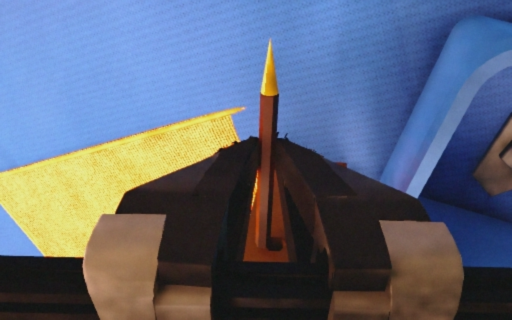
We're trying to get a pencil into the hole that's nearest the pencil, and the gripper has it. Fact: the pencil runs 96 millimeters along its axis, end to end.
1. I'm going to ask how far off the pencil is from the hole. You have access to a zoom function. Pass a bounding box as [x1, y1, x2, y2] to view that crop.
[230, 180, 330, 280]
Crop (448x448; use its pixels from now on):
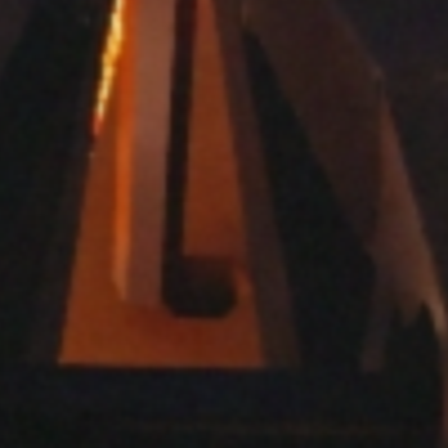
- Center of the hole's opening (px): (203, 286)
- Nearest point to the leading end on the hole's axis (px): (201, 272)
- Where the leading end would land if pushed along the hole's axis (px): (148, 302)
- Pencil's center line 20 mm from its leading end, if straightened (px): (123, 140)
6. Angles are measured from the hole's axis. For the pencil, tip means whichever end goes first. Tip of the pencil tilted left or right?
Left
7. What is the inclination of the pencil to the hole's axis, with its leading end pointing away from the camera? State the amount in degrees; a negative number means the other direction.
1
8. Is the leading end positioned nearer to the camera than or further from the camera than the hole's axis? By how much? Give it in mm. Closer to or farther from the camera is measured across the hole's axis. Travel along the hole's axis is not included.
Nearer, 1.1 mm
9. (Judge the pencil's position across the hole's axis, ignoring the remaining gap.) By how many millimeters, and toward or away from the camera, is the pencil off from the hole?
1.1 mm toward the camera.
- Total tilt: 9°
